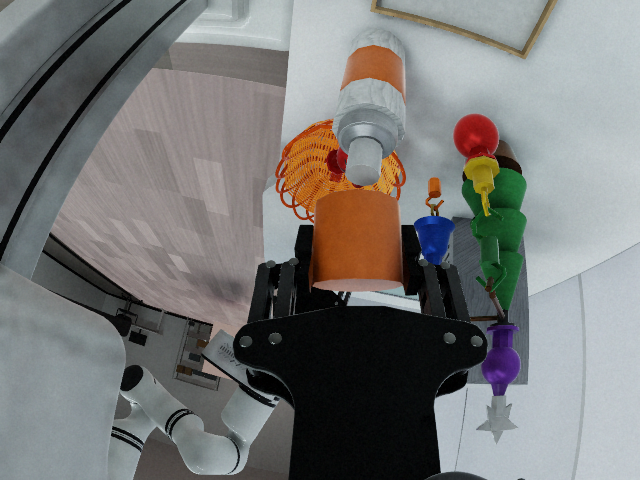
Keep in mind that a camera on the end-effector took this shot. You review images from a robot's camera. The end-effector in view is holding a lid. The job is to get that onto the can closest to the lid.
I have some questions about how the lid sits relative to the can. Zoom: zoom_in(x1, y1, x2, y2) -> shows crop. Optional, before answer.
zoom_in(250, 110, 460, 320)
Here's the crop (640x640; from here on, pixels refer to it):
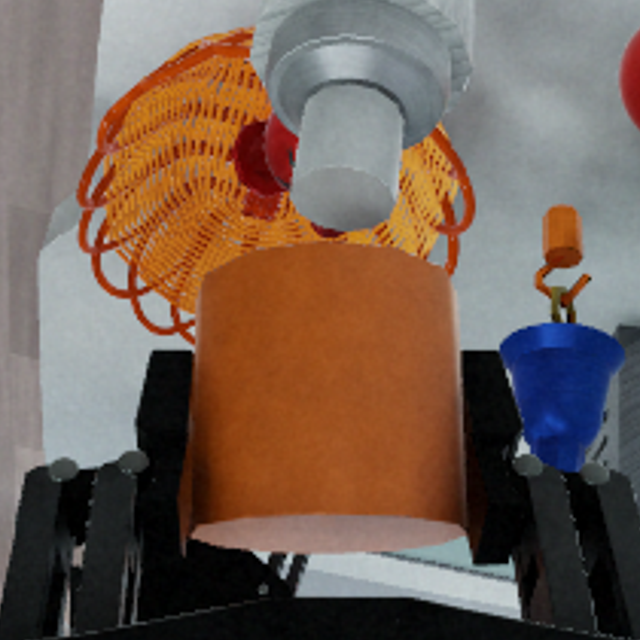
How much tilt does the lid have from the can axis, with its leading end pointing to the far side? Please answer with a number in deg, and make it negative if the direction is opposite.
-10
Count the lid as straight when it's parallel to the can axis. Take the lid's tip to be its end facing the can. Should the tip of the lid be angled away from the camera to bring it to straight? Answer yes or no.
yes
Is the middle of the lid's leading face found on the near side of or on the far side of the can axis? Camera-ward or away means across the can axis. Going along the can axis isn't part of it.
Far side
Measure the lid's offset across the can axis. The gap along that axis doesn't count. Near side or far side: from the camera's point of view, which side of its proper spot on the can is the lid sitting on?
Far side
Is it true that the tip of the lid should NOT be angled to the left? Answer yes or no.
yes
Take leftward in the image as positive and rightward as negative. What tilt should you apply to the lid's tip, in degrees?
-8°
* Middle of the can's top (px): x=342, y=200
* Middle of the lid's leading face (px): x=326, y=295
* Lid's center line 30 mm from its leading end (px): x=328, y=474
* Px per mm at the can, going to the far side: 3.5
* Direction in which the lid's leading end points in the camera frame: [0.02, -0.96, 0.28]
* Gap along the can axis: 17.4 mm
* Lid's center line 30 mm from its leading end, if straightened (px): x=301, y=462
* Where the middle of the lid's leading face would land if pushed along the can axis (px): x=337, y=212
